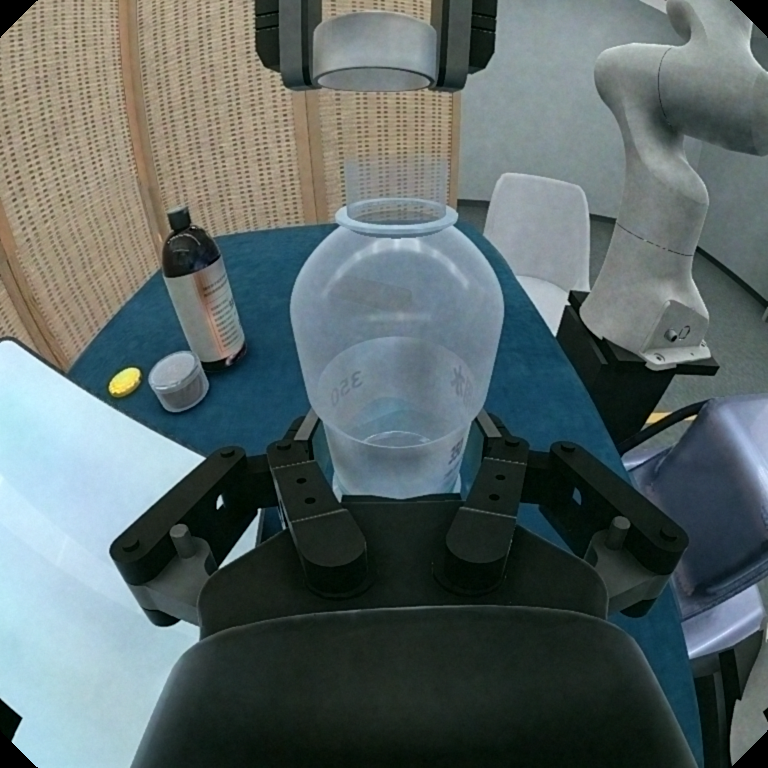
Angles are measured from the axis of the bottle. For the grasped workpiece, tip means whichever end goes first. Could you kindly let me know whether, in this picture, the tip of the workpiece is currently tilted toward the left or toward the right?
The tip is tilted toward the left.
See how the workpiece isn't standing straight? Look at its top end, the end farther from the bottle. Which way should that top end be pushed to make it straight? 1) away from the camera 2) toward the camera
2
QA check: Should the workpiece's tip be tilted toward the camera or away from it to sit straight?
The tip should be tilted 8° away from the camera.
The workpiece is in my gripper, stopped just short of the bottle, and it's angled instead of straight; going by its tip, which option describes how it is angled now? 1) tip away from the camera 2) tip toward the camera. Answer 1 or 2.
2
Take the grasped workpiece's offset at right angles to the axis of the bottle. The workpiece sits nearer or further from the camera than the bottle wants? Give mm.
Further, 8 mm.
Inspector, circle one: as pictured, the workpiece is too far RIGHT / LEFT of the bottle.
Left
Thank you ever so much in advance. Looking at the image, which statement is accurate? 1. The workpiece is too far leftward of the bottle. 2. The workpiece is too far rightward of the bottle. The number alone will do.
1
